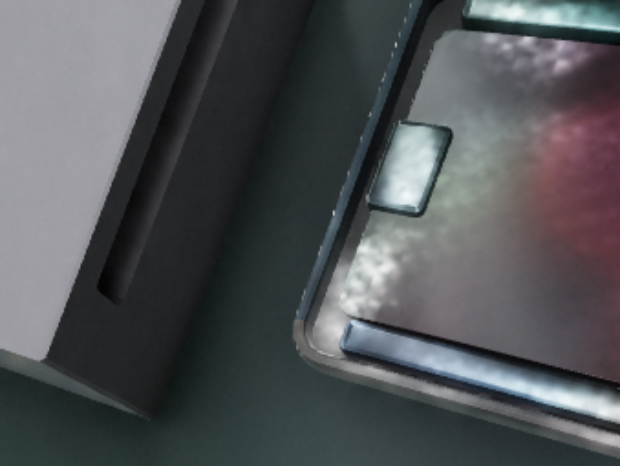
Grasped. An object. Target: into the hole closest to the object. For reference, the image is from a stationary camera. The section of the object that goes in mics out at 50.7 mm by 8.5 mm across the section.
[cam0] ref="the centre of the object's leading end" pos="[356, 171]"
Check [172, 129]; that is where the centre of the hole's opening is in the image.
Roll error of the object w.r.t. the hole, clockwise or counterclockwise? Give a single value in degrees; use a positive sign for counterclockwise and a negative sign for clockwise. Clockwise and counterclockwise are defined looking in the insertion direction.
2

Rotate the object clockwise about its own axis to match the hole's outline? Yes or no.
Yes

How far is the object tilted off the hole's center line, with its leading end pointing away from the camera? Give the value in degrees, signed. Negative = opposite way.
1

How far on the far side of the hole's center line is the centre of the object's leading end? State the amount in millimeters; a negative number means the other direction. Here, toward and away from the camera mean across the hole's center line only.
-7.9

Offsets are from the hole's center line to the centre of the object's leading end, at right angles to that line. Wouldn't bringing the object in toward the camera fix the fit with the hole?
No

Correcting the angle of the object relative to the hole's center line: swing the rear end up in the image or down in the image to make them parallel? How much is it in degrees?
Down, 1°

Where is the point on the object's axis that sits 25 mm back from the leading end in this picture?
[574, 211]

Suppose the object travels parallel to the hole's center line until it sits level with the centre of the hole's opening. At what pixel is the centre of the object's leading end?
[150, 129]

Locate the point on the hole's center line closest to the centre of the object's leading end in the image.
[370, 169]
